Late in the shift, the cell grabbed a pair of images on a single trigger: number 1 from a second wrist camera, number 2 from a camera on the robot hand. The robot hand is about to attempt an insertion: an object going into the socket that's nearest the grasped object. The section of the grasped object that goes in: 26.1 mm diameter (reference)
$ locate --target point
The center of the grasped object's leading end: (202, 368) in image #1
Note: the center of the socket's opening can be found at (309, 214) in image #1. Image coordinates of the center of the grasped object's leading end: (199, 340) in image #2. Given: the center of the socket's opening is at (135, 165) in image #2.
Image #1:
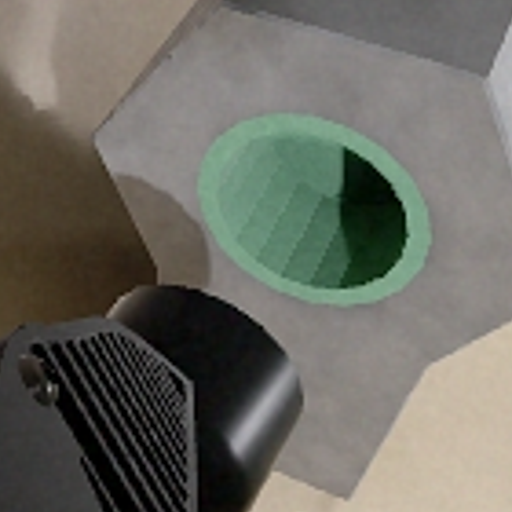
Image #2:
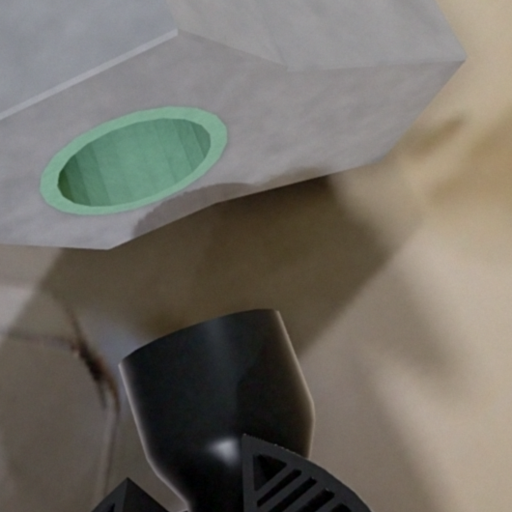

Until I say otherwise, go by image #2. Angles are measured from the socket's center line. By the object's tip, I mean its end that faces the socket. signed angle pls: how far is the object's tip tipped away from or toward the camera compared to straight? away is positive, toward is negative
-3°

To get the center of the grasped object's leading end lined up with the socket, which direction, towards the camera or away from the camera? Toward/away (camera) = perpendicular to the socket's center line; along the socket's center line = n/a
Towards

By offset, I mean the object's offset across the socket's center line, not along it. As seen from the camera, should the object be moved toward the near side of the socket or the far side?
near
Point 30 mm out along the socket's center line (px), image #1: (230, 363)
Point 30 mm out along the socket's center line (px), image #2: (193, 330)
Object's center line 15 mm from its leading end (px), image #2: (231, 435)
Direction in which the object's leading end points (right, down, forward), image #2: [-0.30, -0.89, 0.33]
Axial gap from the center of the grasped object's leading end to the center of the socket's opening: 31 mm
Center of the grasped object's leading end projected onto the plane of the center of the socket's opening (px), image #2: (140, 173)
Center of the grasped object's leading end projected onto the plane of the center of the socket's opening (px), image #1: (286, 214)
